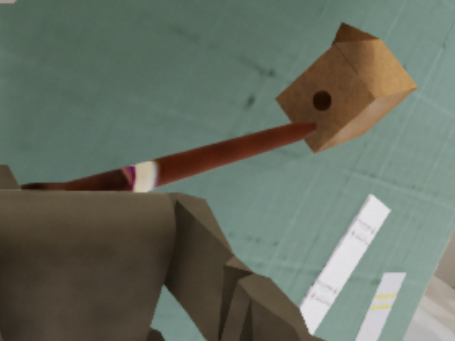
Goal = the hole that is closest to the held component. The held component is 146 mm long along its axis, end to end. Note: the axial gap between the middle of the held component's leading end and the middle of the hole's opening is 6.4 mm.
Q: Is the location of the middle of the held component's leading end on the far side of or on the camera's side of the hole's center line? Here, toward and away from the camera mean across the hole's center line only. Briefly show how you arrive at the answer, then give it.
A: Leading end at (312, 126), hole at (322, 100)
Gap along the axis ≈ 6.4 mm
Pushed straight in, it lands at (320, 124)
Its miss has a component of 7.4 px away from the camera
Scale that way ≈ 2.44 px/mm
Offset = 7.4 / 2.44 = 3.0 mm
Final answer: far side
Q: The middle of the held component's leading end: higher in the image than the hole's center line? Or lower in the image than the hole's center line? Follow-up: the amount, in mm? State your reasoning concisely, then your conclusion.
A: Leading end at (312, 126), hole at (322, 100)
Gap along the axis ≈ 6.4 mm
Pushed straight in, it lands at (320, 124)
Its miss has a component of 22.3 px down in the image
Scale that way ≈ 2.76 px/mm
Offset = 22.3 / 2.76 = 8.1 mm
Final answer: lower, 8.1 mm
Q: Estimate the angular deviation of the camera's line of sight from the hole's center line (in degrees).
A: 27°
